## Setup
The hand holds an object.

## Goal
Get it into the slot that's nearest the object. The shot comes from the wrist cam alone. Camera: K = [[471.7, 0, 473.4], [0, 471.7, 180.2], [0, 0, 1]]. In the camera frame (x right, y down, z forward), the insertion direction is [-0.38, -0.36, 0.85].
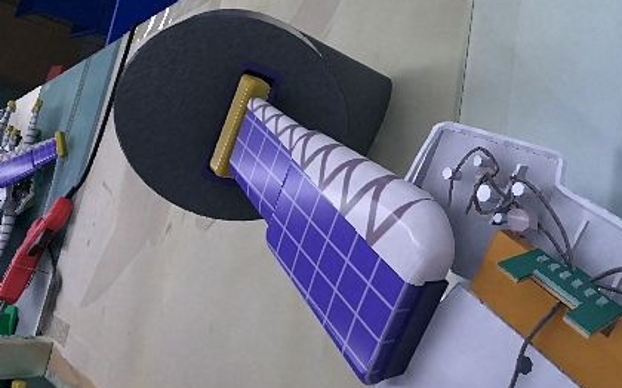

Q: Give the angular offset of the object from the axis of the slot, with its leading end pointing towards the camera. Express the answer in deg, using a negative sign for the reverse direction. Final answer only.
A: 4

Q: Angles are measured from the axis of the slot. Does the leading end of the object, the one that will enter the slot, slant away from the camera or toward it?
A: toward

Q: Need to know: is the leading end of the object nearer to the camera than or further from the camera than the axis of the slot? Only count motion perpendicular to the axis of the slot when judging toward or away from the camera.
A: Nearer

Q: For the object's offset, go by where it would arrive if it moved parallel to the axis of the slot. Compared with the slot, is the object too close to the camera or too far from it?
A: Too close

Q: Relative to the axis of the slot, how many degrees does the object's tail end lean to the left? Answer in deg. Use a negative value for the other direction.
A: -24

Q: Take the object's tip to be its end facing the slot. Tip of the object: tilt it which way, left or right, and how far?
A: 24° to the right

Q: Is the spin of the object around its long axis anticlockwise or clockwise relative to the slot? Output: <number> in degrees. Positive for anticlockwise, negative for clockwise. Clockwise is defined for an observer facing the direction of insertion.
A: 1
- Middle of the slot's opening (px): (242, 126)
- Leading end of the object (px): (234, 122)
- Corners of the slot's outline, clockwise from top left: (244, 67), (280, 81), (240, 181), (204, 171)
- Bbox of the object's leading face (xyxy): [207, 71, 261, 169]
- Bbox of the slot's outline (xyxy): [204, 67, 280, 181]
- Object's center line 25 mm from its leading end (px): (261, 148)
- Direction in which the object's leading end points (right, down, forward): [-0.68, -0.45, 0.57]
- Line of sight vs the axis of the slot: 15 degrees
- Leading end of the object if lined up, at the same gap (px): (242, 128)
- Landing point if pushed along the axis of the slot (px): (234, 120)
